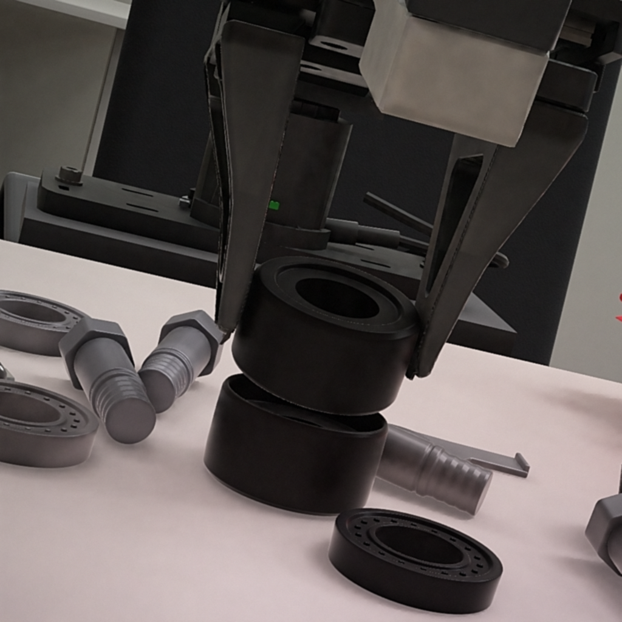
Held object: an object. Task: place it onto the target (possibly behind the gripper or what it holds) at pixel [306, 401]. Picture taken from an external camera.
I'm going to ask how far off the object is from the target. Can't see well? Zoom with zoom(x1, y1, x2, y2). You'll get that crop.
zoom(180, 220, 490, 530)
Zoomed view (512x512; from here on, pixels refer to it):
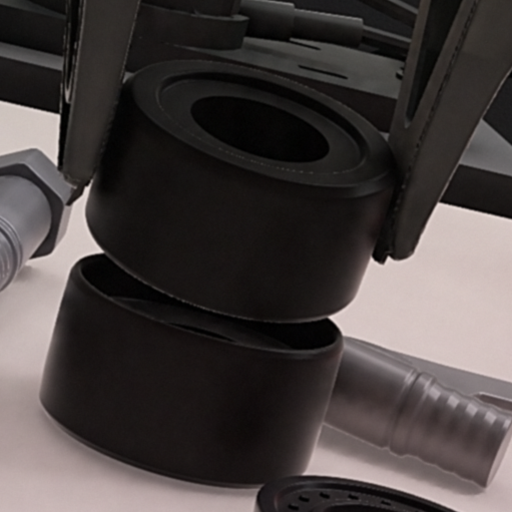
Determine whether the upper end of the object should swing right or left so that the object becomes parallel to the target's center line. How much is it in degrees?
Left, 2°
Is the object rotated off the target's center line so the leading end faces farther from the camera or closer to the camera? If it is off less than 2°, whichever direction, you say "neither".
Farther
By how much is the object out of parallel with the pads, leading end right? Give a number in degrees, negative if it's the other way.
0
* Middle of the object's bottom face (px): (220, 251)
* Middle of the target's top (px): (209, 299)
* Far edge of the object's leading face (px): (236, 198)
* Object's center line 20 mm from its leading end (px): (256, 139)
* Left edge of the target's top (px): (72, 261)
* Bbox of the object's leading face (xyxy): [82, 183, 356, 324]
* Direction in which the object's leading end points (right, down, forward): [-0.28, 0.88, 0.38]
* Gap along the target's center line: 8.0 mm
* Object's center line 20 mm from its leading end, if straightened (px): (254, 131)
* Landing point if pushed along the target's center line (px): (207, 299)
